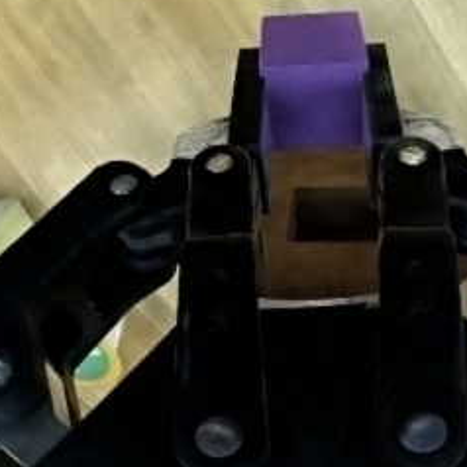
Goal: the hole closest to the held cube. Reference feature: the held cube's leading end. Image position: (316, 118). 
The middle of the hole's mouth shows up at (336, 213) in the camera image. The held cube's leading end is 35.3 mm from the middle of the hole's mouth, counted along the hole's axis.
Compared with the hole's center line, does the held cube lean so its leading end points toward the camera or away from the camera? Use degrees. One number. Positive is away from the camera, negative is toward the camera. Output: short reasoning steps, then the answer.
Leading end at (316, 118)
20 mm back along its center line: (312, 56)
If it were straight, that would be at (313, 50)
The difference has a component of 5.0 px toward the camera
At about 1.53 px/mm, that's 5.0 / 1.53 = 3.3 mm
Its rear end leans asin(3.3 / 20) = 9° that way, so its leading end points away from the camera
So: 9

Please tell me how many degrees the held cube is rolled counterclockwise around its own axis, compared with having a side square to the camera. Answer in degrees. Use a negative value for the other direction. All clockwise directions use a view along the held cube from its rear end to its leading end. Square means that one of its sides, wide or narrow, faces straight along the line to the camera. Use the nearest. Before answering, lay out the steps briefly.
Across its leading end, its midline runs from (268, 121) to (363, 115)
Square to the camera, that would run from (268, 120) to (364, 115)
So it's rolled about 1° counterclockwise
So: 1

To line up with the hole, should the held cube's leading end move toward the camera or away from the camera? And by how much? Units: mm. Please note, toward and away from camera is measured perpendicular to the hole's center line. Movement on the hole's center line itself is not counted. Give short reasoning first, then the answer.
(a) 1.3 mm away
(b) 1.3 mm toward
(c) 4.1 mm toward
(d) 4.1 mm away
Leading end at (316, 118), hole at (336, 213)
Gap along the axis ≈ 35.3 mm
Pushed straight in, it lands at (320, 221)
Its miss has a component of 8.2 px toward the camera
Scale that way ≈ 2.02 px/mm
Offset = 8.2 / 2.02 = 4.1 mm
So: d

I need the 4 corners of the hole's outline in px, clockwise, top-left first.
(294, 187), (381, 186), (384, 241), (285, 241)

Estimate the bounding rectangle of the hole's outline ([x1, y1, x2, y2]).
[285, 186, 384, 241]

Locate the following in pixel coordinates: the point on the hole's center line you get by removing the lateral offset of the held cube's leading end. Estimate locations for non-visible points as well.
(333, 110)
